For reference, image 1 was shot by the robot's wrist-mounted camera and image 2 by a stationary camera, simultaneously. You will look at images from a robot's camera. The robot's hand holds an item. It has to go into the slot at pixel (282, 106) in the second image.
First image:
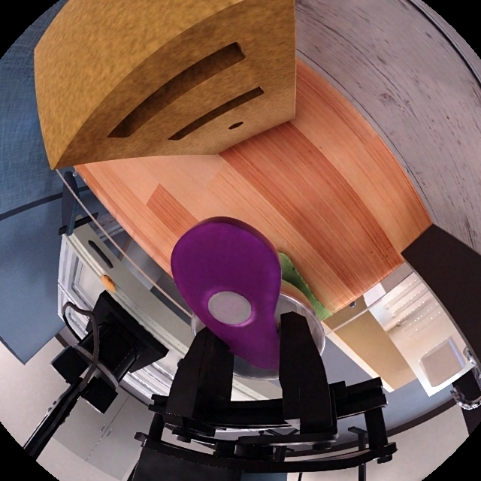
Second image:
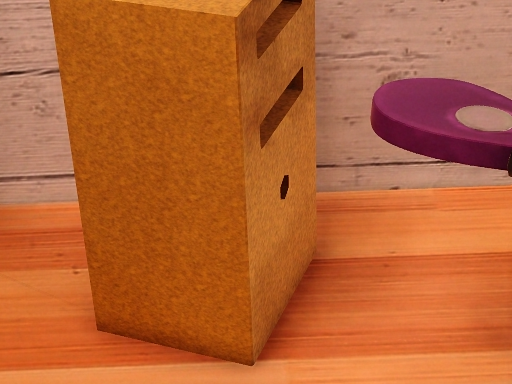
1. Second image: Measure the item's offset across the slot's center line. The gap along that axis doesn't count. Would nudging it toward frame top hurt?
Yes

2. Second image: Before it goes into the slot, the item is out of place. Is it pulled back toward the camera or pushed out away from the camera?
Pulled back

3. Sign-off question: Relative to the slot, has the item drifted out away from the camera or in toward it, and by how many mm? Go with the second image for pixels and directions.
In toward the camera, 23.9 mm

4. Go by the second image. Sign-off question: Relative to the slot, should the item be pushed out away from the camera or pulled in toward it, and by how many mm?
Out away from the camera, 23.9 mm

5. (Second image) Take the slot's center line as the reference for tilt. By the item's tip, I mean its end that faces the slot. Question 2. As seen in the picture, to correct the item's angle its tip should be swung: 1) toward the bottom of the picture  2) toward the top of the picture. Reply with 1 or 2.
1
